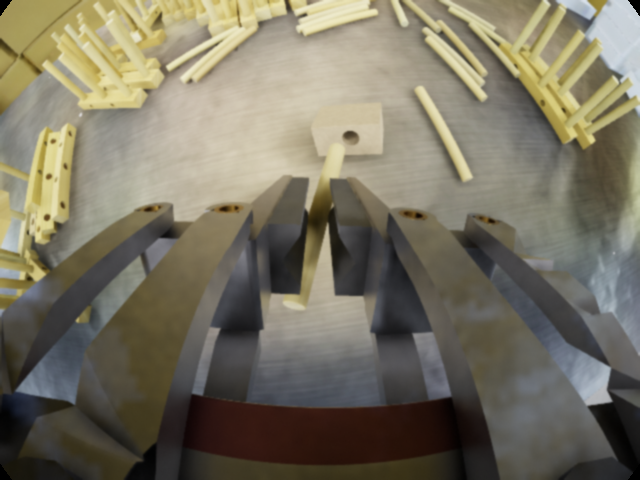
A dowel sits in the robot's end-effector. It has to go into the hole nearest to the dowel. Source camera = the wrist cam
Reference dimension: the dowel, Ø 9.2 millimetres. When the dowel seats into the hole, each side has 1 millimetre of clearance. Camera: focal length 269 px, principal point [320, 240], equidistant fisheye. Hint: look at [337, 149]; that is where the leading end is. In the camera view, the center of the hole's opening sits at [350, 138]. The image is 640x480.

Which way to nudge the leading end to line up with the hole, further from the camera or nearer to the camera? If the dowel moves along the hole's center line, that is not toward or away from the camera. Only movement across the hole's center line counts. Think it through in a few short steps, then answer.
Leading end at [337, 149], hole at [350, 138]
Gap along the axis ≈ 21.4 mm
Pushed straight in, it lands at [342, 130]
Its miss has a component of 5.3 px nearer to the camera
Scale that way ≈ 1.3 px/mm
Offset = 5.3 / 1.3 = 4.1 mm
So: Further

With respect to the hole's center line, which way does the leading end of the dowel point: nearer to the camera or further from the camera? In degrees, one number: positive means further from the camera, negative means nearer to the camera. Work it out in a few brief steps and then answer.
If it were straight, the dowel would be seen about 36° from end-on
It's seen about 39° from end-on
Its back end leans 39 - 36 = 3° further from the camera, so its leading end points nearer to the camera
So: -3

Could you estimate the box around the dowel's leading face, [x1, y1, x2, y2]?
[329, 142, 345, 155]

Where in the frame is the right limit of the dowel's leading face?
[345, 151]

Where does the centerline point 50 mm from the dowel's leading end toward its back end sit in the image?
[318, 216]

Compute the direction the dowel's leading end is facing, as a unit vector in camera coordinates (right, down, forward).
[0.21, -0.83, 0.52]
